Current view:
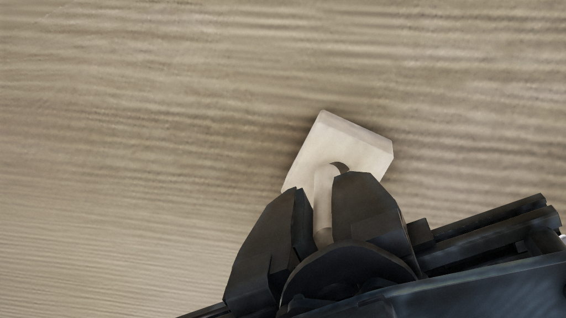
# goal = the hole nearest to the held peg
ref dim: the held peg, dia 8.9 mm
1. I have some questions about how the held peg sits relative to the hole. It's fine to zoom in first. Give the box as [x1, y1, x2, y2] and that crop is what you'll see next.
[290, 140, 390, 240]
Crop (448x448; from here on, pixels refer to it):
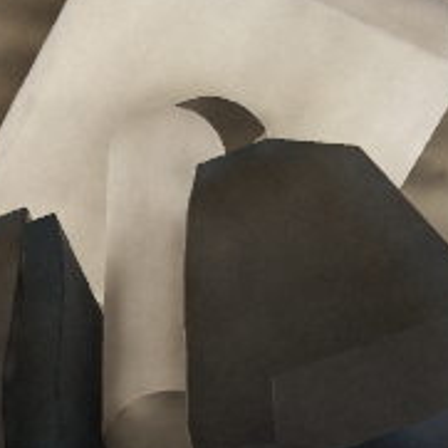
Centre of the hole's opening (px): [209, 158]
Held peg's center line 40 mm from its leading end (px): [172, 404]
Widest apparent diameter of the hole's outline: 127 px
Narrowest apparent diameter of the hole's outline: 117 px
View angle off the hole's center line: 22 degrees
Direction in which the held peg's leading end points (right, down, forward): [0.07, -0.36, 0.93]
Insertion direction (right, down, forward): [0.15, -0.34, 0.93]
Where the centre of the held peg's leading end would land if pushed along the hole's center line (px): [166, 154]

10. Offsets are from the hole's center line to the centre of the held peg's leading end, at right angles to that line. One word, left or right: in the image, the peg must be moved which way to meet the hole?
right

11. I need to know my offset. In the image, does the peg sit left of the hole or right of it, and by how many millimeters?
Left of it, 3.2 mm

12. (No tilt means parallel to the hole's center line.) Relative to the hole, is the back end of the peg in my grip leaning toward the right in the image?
Yes

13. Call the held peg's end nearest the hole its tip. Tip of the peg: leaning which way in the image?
Left
